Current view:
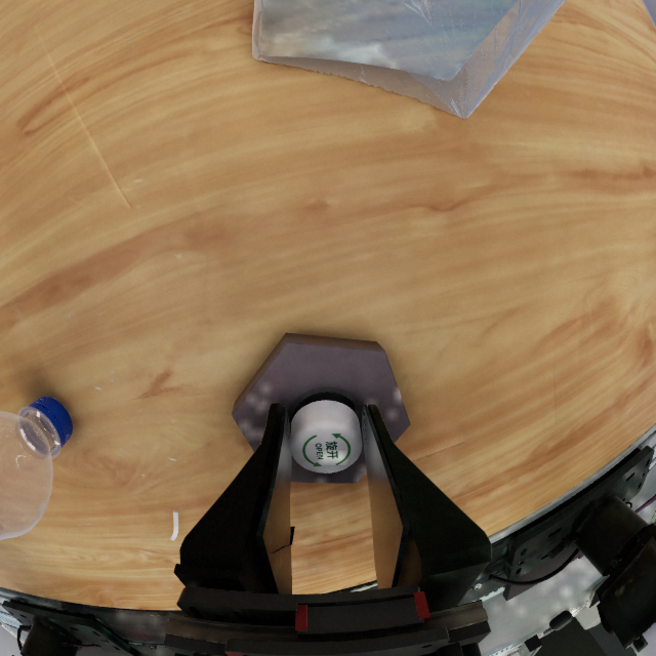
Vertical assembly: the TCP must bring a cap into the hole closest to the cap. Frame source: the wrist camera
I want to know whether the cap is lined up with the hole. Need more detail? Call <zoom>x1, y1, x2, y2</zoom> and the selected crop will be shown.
<zoom>280, 360, 400, 480</zoom>
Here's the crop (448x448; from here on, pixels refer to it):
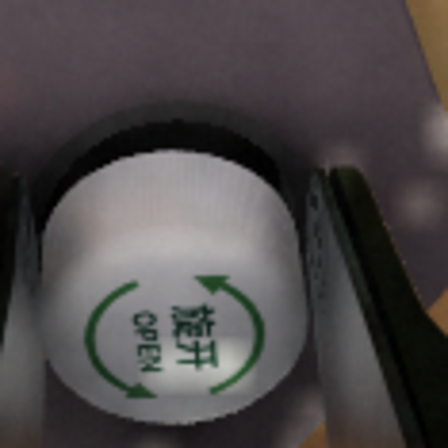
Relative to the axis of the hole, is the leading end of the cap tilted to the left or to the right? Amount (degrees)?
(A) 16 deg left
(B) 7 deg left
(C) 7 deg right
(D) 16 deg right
C
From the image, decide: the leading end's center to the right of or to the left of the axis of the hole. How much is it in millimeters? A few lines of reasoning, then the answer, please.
Leading end at [170, 254], hole at [169, 235]
Gap along the axis ≈ 4.7 mm
Pushed straight in, it lands at [165, 234]
Its miss has a component of 4.2 px to the left
Scale that way ≈ 8.16 px/mm
Offset = 4.2 / 8.16 = 0.5 mm
Answer: Left, 0.5 mm
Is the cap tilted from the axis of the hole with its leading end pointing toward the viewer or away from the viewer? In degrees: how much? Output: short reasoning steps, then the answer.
Leading end at [170, 254]
10 mm back along its center line: [173, 309]
If it were straight, that would be at [181, 299]
The difference has a component of 7.8 px away from the viewer
At about 7.19 px/mm, that's 7.8 / 7.19 = 1.1 mm
Its back end leans asin(1.1 / 10) = 6° that way, so its leading end points toward the viewer
Answer: Toward, 6 deg
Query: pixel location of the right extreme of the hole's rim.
[294, 203]
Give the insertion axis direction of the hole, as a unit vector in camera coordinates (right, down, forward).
[-0.14, -0.25, 0.96]
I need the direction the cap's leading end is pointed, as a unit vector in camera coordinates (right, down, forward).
[-0.04, -0.38, 0.93]
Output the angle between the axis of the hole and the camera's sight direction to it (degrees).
32 deg
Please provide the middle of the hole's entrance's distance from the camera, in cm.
15.5 cm
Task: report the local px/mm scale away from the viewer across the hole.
6.9
